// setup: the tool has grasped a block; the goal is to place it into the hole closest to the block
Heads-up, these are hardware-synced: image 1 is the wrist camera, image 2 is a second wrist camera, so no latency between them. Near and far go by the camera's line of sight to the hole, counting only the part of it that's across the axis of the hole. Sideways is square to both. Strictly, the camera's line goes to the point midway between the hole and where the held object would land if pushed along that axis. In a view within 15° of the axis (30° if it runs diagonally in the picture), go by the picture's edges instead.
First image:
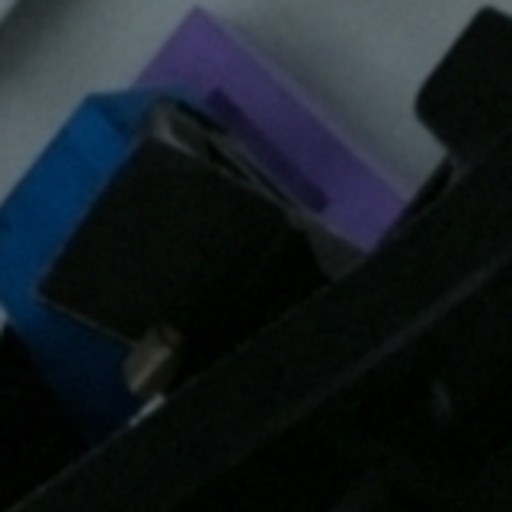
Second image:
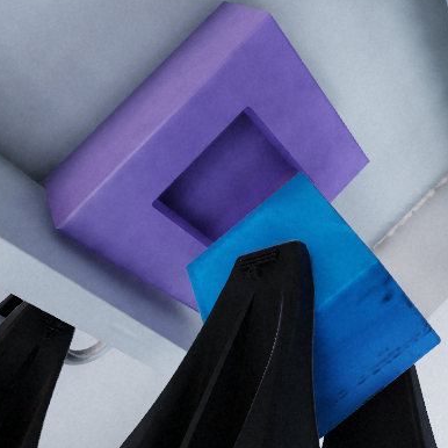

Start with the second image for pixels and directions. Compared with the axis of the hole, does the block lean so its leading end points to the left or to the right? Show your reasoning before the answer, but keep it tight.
Leading end at [282, 256]
30 mm back along its center line: [317, 316]
If it were straight, that would be at [331, 308]
The difference has a component of 15.2 px to the left
At about 3.37 px/mm, that's 15.2 / 3.37 = 4.5 mm
Its tail end leans asin(4.5 / 30) = 9° that way, so its leading end points to the right
So: right

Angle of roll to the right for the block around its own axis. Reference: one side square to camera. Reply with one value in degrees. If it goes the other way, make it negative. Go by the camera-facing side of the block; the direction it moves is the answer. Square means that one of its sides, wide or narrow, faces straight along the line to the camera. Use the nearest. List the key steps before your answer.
Across its leading end, its midline runs from [229, 300] to [335, 212]
Square to the camera, that would run from [222, 293] to [341, 221]
So it's rolled about 11° to the left
So: -11

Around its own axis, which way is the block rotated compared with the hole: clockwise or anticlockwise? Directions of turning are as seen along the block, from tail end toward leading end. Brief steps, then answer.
Across its leading end, its midline runs from [229, 300] to [335, 212]
Matched to the hole, that would run from [230, 301] to [335, 211]
So it's rolled about 2° clockwise
So: clockwise

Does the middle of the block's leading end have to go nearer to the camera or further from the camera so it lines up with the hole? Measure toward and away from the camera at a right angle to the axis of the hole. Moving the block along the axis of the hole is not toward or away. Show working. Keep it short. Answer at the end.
The second image: leading end at [282, 256], hole at [241, 193]
The first image: leading end at [188, 209], hole at [220, 197]
Let g be the gap along the axis, d the offset away from the second image's camera, and s the offset to the right in the second image
s ≈ -5.7 mm
In the second image it looks 25.5 mm out along the axis: 0.58 g + 0.81 d + 0.02 s = 25.5
In the first image it looks 8.9 mm out along the axis: 0.43 g - 0.76 d + 0.49 s = 8.9
Solving: g = 36.7 mm, d = 5.4 mm
So: nearer
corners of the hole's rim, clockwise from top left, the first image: [217, 85], [330, 201], [223, 321], [128, 193]
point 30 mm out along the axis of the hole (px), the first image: [175, 204]
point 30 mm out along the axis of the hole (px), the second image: [277, 228]
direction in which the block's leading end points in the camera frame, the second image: [-0.38, -0.51, 0.77]
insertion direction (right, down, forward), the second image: [-0.52, -0.43, 0.74]
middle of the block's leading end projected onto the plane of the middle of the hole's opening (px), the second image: [238, 210]
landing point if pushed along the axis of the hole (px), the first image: [242, 200]

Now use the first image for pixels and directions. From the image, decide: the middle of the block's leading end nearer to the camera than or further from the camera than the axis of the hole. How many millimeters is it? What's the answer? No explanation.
7.5 mm nearer

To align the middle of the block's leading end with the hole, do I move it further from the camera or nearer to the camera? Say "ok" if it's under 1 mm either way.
further
